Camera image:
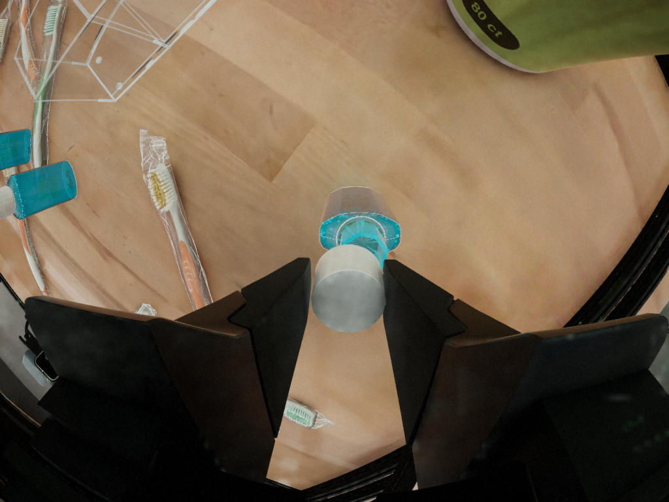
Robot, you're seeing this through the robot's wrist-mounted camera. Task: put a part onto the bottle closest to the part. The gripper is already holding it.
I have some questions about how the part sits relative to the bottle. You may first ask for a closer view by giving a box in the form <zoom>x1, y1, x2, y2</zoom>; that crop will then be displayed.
<zoom>270, 220, 420, 370</zoom>
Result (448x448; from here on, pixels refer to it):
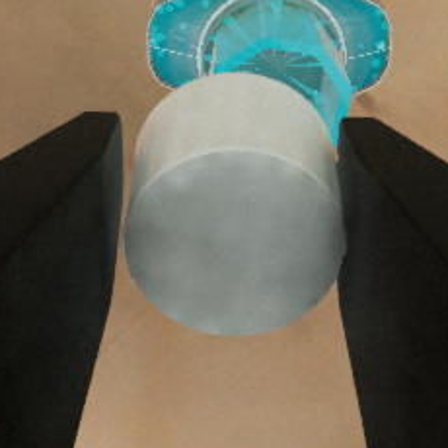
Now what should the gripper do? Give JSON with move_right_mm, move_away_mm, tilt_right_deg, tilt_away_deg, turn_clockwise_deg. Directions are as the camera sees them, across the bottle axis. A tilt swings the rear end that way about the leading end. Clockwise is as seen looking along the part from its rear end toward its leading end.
{"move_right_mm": 5.7, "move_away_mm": -4.1, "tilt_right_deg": 0, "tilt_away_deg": 0, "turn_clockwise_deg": 0}
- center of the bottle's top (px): (278, 105)
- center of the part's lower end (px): (234, 164)
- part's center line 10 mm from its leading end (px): (234, 208)
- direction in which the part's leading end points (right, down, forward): [0.04, -0.38, 0.92]
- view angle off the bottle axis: 24°
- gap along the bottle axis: 0.0064 m
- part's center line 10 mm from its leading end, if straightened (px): (235, 207)
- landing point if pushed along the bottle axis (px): (234, 140)
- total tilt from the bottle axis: 0°
